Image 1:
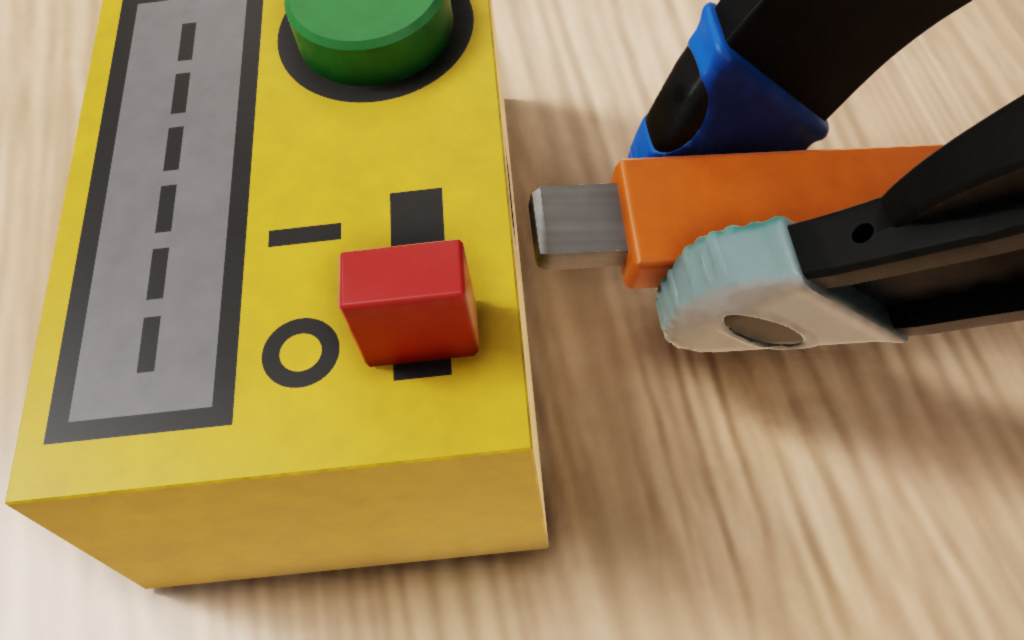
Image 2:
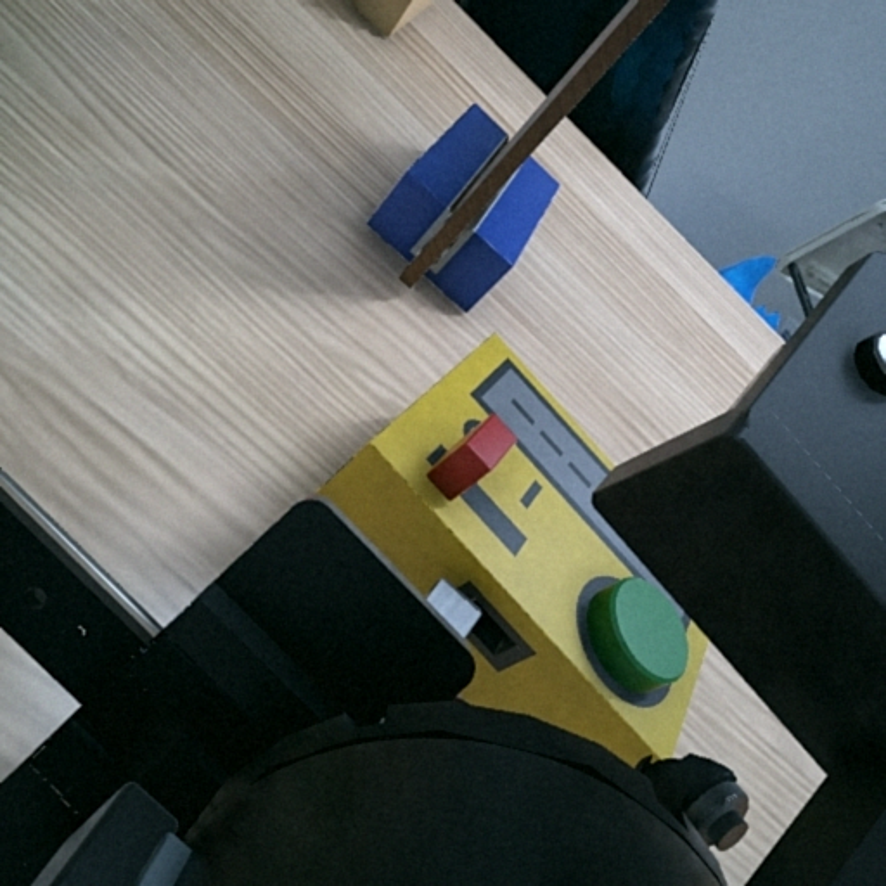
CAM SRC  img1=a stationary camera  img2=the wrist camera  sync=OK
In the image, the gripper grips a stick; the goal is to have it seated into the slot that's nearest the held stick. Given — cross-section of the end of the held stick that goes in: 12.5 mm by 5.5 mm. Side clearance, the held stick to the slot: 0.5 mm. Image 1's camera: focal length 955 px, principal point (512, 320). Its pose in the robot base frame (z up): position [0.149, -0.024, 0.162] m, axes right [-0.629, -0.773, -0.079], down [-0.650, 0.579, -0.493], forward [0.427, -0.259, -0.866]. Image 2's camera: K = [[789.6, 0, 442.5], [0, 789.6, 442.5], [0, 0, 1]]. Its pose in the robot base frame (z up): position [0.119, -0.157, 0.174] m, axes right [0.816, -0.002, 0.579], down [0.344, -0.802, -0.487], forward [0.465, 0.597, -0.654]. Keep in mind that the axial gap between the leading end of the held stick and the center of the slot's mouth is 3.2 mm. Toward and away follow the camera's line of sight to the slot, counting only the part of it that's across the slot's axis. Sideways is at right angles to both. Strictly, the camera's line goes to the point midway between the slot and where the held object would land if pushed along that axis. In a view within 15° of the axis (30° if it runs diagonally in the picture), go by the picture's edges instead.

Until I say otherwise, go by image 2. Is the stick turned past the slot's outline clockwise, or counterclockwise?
counterclockwise

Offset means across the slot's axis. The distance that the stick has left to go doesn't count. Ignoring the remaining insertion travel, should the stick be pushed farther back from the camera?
Yes.

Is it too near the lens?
Yes

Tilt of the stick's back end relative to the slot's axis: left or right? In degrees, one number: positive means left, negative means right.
0.5

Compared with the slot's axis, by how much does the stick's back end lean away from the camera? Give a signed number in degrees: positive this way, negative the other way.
9.0

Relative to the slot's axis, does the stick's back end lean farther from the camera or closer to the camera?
Farther
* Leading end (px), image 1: (533, 228)
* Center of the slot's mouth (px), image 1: (510, 194)
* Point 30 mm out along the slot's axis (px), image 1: (687, 174)
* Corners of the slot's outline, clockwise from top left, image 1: (504, 145), (508, 174), (515, 242), (511, 215)
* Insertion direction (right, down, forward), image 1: [-0.99, 0.11, 0.03]
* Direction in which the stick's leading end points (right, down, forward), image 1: [-0.99, 0.07, -0.12]
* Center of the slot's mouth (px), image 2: (484, 627)
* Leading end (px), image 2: (459, 596)
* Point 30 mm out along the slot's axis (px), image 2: (425, 717)
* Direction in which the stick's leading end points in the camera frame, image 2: [0.52, -0.56, 0.65]
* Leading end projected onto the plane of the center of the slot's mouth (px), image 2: (465, 588)
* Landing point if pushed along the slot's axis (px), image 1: (513, 231)

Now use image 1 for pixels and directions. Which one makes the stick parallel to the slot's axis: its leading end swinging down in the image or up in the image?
Down

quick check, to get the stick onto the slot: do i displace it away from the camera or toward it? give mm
away from the camera, 10.1 mm

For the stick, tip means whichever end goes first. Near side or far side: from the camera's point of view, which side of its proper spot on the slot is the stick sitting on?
Near side
